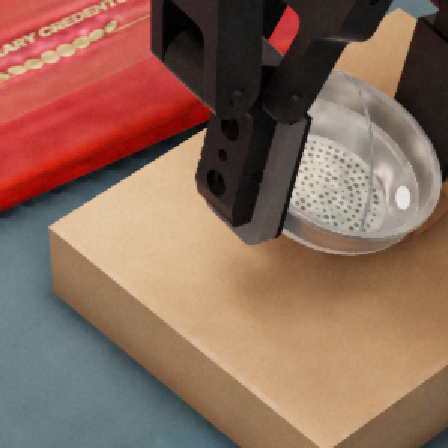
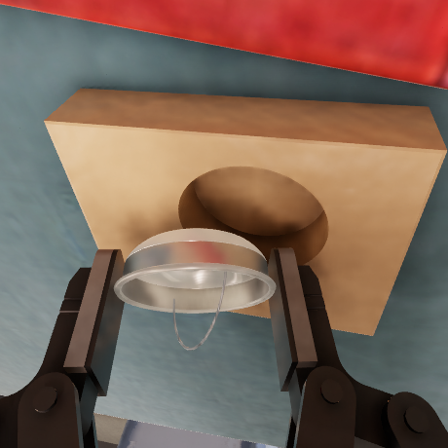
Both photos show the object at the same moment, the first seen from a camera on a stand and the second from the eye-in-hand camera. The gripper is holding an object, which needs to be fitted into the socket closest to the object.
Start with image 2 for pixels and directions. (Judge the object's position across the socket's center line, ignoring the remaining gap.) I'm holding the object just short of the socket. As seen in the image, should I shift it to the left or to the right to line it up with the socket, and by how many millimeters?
To the right, 15.5 mm
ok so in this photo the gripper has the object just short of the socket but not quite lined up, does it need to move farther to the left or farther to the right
farther to the right
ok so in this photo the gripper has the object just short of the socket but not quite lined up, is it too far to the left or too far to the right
too far to the left
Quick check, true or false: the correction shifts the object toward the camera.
True
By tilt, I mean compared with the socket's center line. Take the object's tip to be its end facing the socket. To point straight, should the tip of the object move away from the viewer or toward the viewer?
away
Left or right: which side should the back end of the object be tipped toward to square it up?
Left
